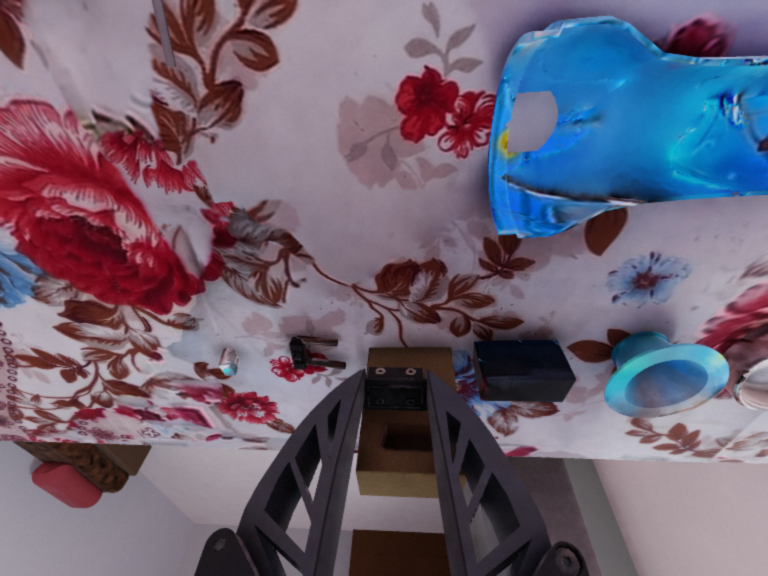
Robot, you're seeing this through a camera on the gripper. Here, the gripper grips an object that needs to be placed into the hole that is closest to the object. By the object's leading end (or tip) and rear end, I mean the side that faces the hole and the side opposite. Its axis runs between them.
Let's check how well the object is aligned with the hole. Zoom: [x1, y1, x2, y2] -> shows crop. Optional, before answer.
[330, 310, 490, 470]
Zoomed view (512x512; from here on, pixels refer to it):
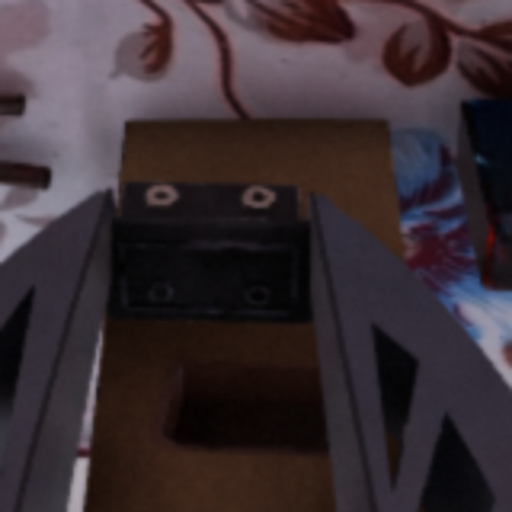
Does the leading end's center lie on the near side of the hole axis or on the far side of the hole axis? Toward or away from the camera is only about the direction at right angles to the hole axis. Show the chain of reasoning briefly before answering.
Leading end at [210, 296], hole at [262, 406]
Gap along the axis ≈ 20.3 mm
Pushed straight in, it lands at [212, 378]
Its miss has a component of 27.3 px to the far side
Scale that way ≈ 6.88 px/mm
Offset = 27.3 / 6.88 = 4.0 mm
Answer: far side
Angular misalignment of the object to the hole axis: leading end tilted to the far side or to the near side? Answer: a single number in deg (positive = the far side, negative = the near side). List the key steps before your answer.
Leading end at [210, 296]
10 mm back along its center line: [209, 234]
If it were straight, that would be at [209, 250]
The difference has a component of 18.0 px to the far side
At about 6.87 px/mm, that's 18.0 / 6.87 = 2.6 mm
Its rear end leans asin(2.6 / 10) = 15° that way, so its leading end points to the near side
Answer: -15
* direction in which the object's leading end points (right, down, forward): [0.02, 0.91, 0.42]
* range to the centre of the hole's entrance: 17.0 cm
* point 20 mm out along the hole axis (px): [264, 326]
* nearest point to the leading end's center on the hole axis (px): [264, 325]
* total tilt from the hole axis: 15 degrees
